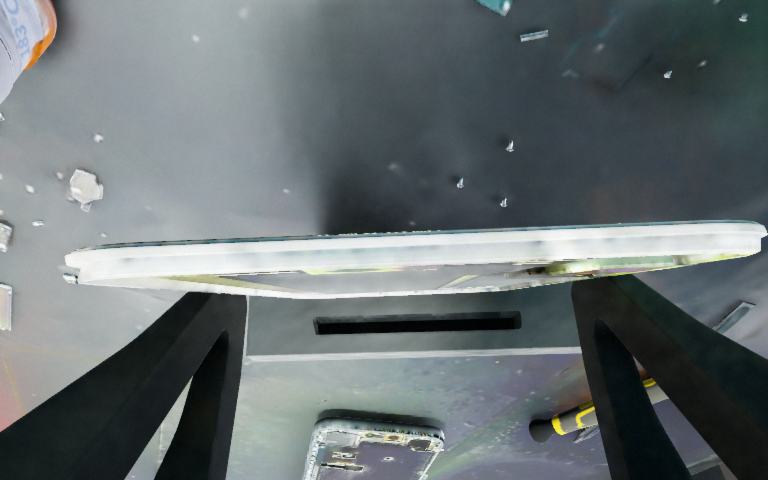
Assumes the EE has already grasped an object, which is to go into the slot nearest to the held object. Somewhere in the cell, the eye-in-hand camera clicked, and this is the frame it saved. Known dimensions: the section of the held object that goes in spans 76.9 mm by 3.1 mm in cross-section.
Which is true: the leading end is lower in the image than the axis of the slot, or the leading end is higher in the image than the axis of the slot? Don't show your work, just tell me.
higher
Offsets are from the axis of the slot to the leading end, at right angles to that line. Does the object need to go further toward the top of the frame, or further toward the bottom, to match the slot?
Further toward the bottom
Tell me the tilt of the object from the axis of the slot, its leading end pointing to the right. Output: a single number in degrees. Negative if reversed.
-1
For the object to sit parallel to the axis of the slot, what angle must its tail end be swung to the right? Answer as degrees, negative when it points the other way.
-1
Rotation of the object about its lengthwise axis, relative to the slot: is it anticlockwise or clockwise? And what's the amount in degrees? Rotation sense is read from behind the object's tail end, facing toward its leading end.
1° anticlockwise
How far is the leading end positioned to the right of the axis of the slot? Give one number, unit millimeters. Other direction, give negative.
-5.0
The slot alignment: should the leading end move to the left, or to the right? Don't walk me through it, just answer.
right
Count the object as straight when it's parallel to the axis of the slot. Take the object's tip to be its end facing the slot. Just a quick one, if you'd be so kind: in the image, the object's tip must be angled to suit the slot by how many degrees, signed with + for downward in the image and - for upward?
+12°
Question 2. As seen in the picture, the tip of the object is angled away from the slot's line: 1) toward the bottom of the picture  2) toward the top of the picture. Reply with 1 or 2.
2
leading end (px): (403, 291)
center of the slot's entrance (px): (416, 322)
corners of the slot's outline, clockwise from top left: (313, 316), (519, 310), (521, 329), (312, 335)
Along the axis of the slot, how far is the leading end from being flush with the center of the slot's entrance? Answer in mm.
Can't tell exactly from nearly end-on: about 0 to 22 mm. A look from the side would settle it.
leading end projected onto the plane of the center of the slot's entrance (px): (403, 292)
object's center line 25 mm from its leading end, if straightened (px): (404, 274)
